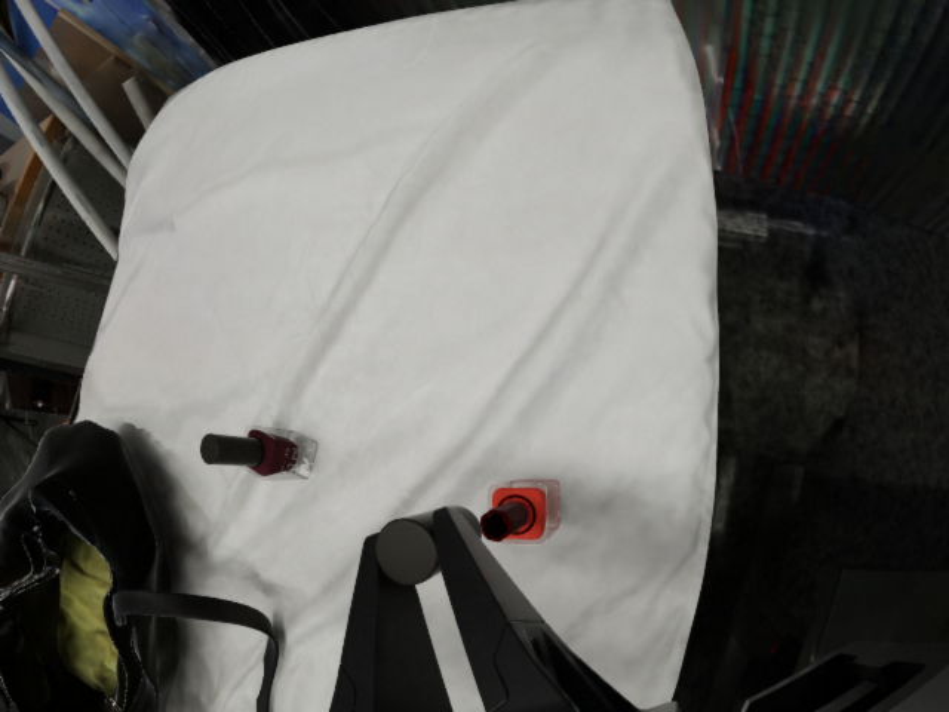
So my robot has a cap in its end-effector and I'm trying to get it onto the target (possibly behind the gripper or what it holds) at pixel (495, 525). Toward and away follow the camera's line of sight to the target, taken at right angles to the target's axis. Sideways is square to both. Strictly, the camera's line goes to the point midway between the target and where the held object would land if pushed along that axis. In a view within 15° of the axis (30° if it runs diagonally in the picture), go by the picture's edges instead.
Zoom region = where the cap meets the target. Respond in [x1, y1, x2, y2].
[340, 430, 530, 620]
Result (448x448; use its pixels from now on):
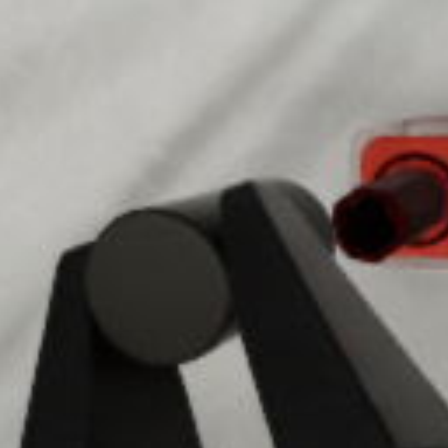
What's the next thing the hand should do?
Move the cap 3.7 mm down in the image and 1.4 mm toward the camera. Then guide it straight on.
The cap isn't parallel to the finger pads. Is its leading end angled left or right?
right
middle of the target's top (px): [367, 225]
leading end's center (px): [274, 240]
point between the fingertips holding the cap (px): [168, 229]
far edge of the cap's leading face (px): [221, 264]
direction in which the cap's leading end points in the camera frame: [0.31, 0.21, 0.93]
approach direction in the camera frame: [0.32, 0.20, 0.93]
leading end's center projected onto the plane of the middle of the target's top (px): [349, 208]
